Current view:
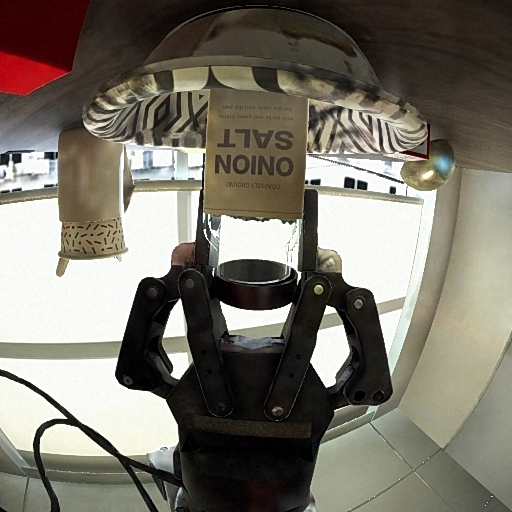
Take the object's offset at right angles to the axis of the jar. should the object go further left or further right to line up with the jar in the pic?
further left
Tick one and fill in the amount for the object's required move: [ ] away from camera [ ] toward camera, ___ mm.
Toward camera, 5.4 mm
